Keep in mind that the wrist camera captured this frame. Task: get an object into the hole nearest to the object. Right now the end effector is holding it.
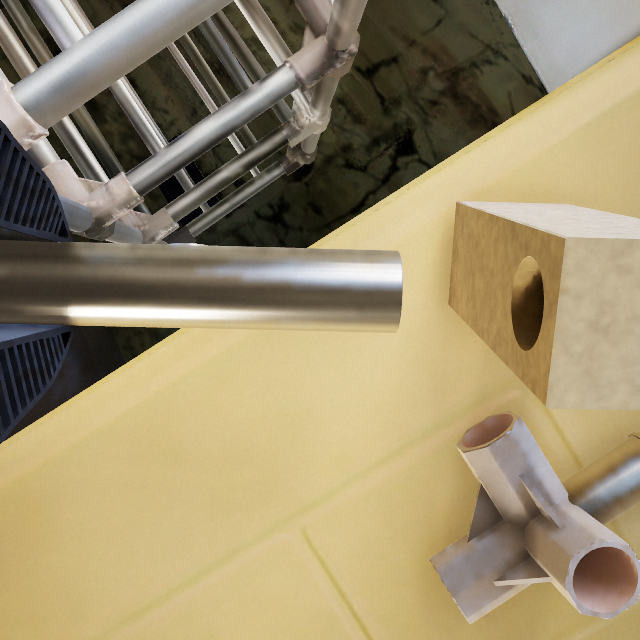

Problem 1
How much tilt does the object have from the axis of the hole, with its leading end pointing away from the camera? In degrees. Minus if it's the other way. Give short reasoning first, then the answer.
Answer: If it were straight, the object would be seen about 81° from end-on
It's seen about 83° from end-on
Its tail end leans 83 - 81 = 2° farther from the camera, so its leading end points closer to the camera
Answer: -2
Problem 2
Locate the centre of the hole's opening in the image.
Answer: (526, 303)
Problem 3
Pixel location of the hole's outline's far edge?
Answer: (511, 303)
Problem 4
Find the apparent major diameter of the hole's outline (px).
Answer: 95
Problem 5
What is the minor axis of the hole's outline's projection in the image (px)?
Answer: 32
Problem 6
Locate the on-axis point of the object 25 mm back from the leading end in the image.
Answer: (301, 289)
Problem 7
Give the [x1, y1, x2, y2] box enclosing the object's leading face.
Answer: [392, 250, 403, 333]
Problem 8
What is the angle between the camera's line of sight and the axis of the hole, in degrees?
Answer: 71
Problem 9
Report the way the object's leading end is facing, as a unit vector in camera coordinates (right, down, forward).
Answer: [1.00, 0.02, 0.01]
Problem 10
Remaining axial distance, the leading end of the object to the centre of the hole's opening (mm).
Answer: 33.6 mm
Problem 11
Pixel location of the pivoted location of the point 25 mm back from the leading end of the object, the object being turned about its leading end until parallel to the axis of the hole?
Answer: (301, 289)
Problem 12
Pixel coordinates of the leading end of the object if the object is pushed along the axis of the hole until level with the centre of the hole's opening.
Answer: (524, 294)
